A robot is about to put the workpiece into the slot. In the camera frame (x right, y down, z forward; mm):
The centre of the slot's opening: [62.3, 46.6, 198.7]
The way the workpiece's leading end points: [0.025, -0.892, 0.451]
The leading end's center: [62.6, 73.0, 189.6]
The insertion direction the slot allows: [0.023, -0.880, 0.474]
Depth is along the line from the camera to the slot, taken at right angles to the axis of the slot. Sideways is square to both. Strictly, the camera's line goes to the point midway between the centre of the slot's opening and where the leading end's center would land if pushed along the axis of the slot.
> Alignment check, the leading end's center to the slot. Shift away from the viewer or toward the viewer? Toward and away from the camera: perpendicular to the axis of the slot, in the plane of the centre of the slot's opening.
Toward
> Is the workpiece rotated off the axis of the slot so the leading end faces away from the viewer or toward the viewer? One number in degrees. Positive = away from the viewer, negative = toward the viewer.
-1
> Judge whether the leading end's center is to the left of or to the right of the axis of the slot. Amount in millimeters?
0 mm
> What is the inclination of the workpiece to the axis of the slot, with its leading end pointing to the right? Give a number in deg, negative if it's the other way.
1
